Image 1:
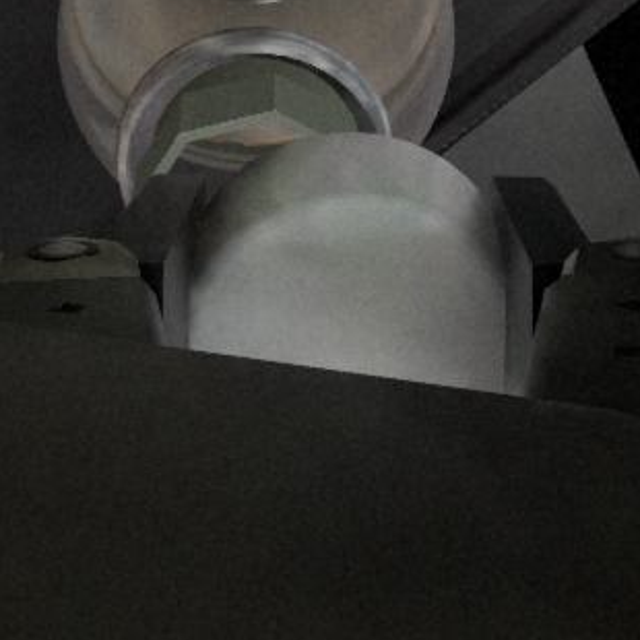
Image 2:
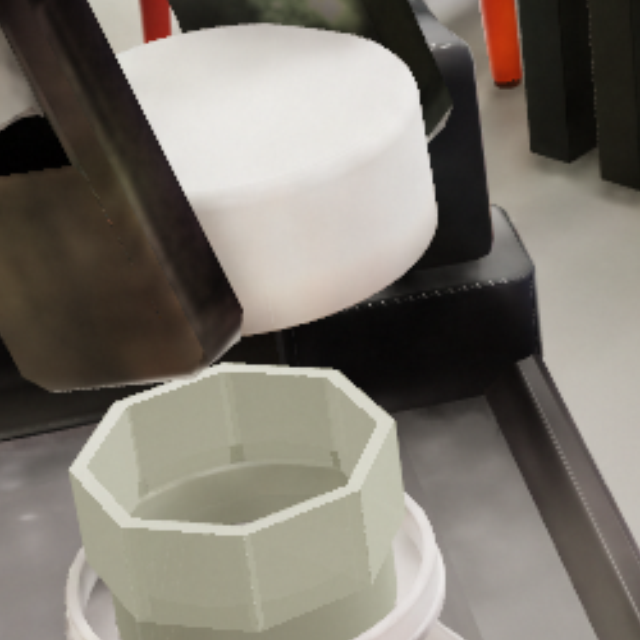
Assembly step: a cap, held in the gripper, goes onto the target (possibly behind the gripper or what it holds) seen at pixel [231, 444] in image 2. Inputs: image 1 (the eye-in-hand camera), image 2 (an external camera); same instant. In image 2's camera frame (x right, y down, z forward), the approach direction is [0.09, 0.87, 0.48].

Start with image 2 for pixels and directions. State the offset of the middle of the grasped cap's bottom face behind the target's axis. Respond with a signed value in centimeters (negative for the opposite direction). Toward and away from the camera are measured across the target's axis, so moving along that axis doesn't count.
0.95

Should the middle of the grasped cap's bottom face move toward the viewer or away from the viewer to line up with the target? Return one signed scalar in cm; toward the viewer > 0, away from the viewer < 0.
0.95

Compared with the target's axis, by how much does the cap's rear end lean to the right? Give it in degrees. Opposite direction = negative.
-1
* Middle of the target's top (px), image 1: x=256, y=222
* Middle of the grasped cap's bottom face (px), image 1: x=347, y=276
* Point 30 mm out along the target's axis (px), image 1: x=252, y=384
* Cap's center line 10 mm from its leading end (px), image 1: x=349, y=332
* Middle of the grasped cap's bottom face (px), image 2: x=246, y=238
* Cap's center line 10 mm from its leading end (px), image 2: x=229, y=140
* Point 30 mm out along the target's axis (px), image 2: x=183, y=146
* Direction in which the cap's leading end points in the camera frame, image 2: [0.10, 0.86, 0.50]
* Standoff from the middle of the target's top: 1.54 cm
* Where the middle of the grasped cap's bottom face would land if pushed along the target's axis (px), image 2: x=267, y=383
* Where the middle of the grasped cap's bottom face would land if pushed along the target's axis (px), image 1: x=341, y=201
